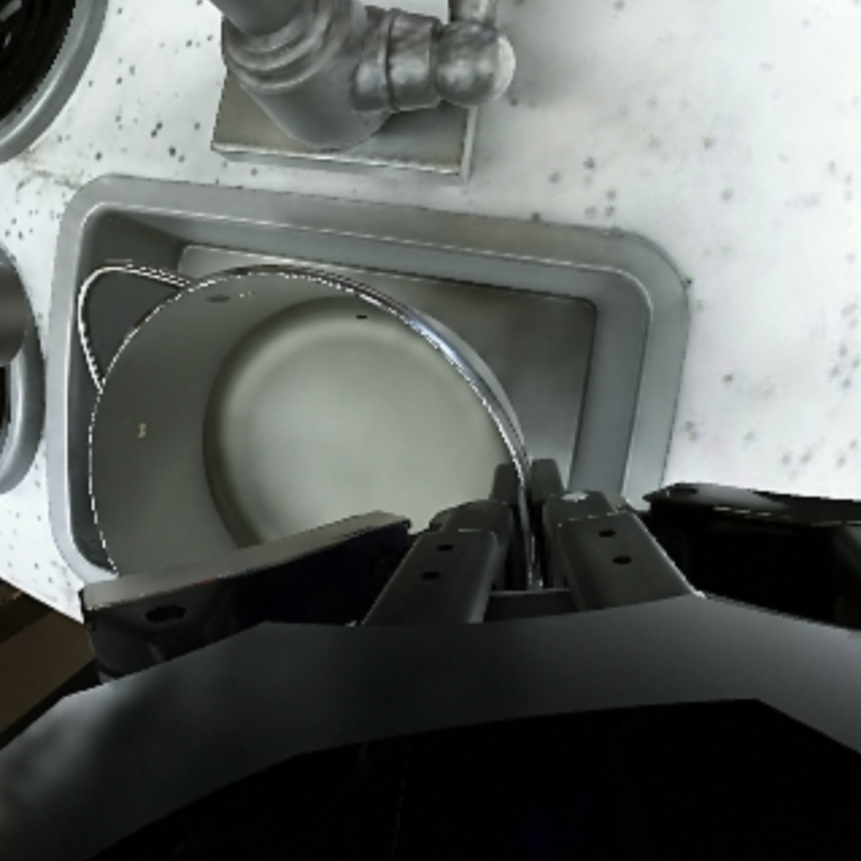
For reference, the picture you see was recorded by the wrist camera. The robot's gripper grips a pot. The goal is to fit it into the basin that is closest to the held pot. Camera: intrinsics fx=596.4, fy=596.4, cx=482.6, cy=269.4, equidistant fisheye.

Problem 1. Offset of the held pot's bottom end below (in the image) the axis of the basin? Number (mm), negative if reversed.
0.8

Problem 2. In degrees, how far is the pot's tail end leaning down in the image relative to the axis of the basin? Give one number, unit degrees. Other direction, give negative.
-1
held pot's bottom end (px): (355, 464)
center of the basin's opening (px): (299, 454)
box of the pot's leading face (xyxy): [225, 313, 508, 597]
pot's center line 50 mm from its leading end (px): (294, 513)
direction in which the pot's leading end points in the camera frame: [0.13, 0.04, 0.99]
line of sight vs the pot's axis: 25°
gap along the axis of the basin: 4.9 mm
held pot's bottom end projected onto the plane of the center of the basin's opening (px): (359, 461)
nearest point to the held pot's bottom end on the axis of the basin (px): (294, 457)
